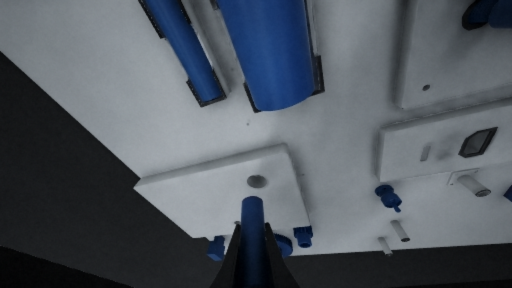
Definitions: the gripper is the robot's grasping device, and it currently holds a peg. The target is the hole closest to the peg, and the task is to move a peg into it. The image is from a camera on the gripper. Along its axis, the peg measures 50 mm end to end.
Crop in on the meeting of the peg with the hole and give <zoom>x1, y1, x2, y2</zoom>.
<zoom>160, 118, 330, 288</zoom>
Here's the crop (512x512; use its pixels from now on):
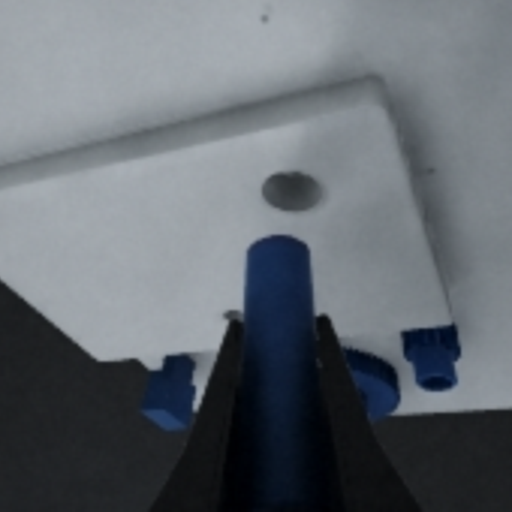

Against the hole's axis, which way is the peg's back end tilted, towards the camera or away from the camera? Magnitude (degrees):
towards, 2°

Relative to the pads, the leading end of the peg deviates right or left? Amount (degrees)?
0°

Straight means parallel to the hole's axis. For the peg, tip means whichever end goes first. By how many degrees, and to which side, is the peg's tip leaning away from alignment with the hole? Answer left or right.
7 degrees, left

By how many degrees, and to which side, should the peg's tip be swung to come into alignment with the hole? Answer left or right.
7 degrees, right
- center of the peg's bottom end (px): [278, 253]
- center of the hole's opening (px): [291, 192]
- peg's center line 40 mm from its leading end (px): [283, 447]
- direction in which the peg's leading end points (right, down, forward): [-0.04, -0.57, 0.82]
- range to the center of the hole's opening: 13.9 cm
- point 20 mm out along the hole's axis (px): [286, 255]
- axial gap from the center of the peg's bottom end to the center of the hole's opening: 19.7 mm
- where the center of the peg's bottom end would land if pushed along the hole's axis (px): [284, 192]
